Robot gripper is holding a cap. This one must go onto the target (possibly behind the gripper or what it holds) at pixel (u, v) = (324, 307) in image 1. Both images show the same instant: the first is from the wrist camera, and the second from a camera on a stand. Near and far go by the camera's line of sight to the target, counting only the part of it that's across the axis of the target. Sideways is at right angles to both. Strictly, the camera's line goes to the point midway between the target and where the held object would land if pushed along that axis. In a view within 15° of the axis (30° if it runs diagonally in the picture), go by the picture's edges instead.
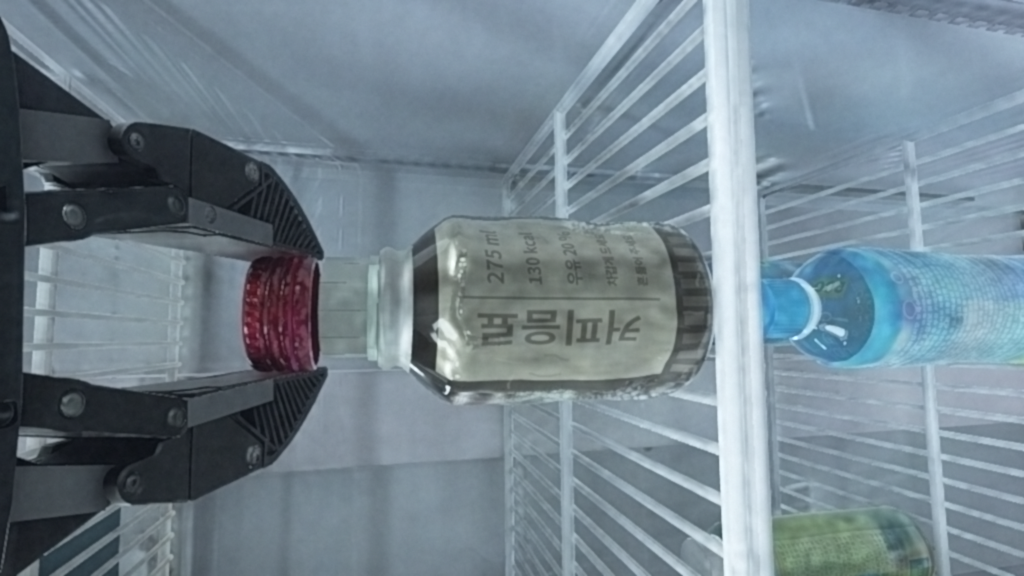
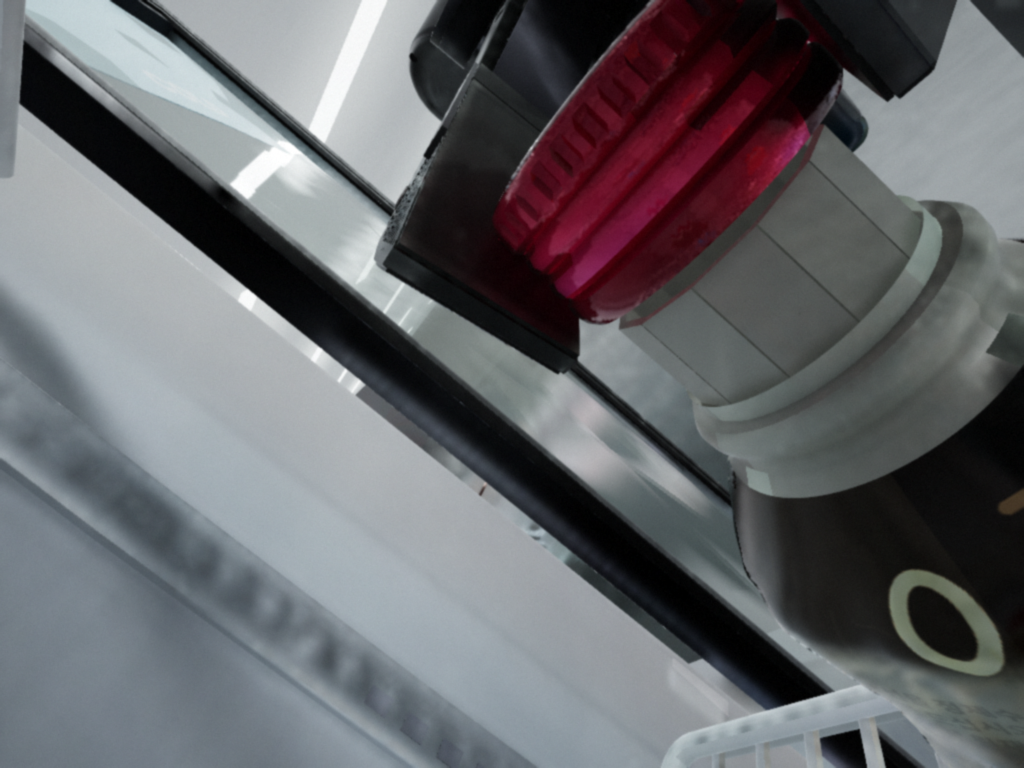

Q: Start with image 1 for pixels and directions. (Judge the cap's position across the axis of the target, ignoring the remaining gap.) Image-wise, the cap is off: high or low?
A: Low
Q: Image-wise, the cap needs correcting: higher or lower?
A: Higher
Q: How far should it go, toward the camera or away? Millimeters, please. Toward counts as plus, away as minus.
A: +3.5 mm
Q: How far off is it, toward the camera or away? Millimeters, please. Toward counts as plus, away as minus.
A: -3.5 mm
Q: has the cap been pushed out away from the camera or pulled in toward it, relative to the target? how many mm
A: pushed out away from the camera, 3.5 mm
